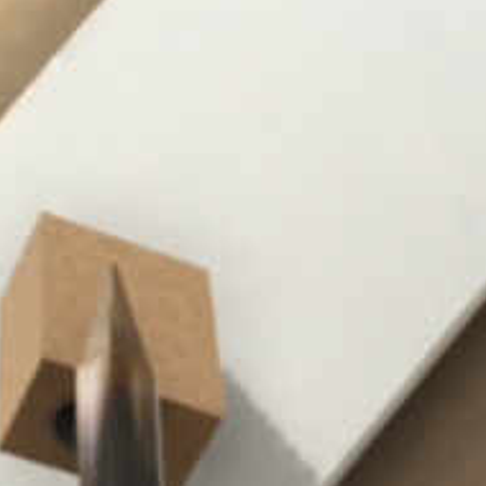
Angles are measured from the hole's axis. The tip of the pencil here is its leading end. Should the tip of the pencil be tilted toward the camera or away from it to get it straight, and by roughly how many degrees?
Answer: Away from the camera, 11°
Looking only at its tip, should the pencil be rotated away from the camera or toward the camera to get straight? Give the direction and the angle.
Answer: Away from the camera, 11°
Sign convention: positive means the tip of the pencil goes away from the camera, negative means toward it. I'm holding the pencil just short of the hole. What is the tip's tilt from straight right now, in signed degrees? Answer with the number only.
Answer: -11
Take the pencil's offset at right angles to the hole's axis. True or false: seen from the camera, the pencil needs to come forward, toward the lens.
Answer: False
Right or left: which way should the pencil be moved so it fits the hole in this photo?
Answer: left
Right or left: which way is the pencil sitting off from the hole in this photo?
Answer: right
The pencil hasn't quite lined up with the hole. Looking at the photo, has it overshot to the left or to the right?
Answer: It has overshot to the right.
